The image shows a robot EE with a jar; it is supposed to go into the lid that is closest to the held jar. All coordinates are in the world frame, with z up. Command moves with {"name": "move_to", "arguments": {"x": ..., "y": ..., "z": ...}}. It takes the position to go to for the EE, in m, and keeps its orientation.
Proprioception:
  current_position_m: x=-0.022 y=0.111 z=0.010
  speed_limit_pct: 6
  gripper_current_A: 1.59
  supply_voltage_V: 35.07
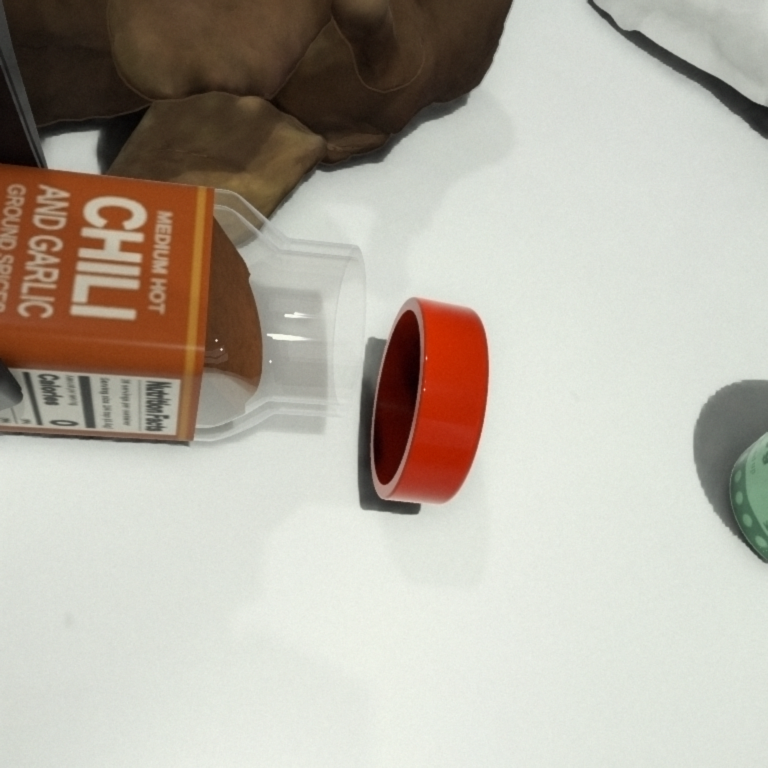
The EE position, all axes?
x=-0.022 y=0.111 z=0.010
